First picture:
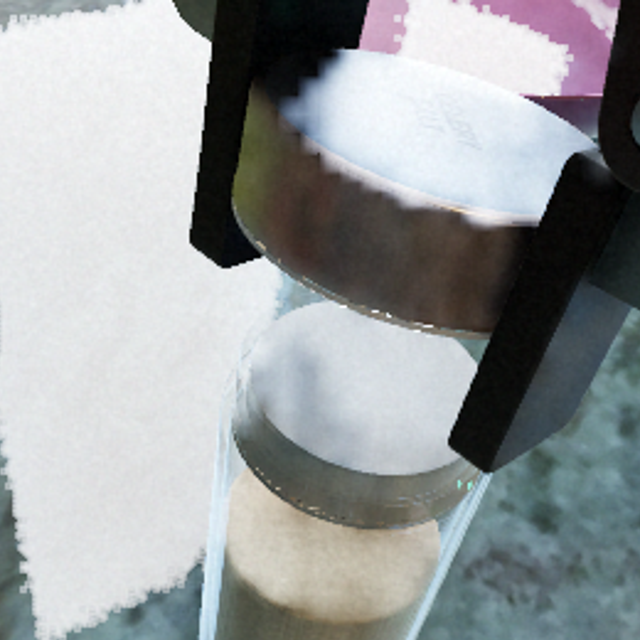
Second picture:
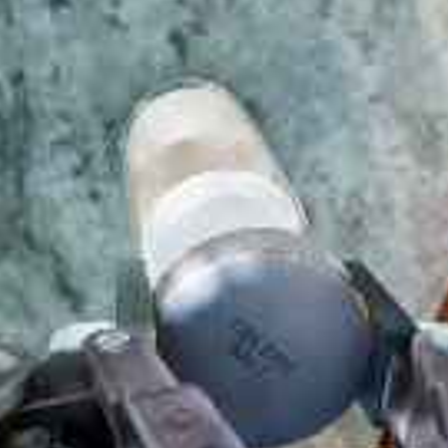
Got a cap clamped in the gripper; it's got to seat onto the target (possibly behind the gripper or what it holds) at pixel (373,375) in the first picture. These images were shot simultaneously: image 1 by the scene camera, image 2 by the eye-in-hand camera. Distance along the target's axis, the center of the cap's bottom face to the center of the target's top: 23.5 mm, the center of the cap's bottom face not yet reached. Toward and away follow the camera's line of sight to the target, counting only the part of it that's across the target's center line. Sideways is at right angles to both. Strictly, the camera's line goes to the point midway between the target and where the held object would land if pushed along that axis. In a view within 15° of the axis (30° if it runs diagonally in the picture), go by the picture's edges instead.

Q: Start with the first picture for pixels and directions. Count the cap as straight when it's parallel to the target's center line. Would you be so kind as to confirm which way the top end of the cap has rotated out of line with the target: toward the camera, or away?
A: Away

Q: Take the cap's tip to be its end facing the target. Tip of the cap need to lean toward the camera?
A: No

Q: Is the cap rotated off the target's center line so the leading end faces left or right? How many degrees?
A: 2.5° left
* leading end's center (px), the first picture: (408, 240)
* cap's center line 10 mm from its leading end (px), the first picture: (433, 162)
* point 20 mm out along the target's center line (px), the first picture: (403, 262)
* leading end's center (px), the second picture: (249, 324)
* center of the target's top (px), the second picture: (229, 266)
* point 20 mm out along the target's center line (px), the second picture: (246, 313)
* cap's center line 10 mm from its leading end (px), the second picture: (257, 346)
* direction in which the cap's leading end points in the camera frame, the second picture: [-0.01, -0.35, 0.94]
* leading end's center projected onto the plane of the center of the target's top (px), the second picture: (229, 267)
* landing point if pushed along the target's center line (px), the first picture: (372, 376)
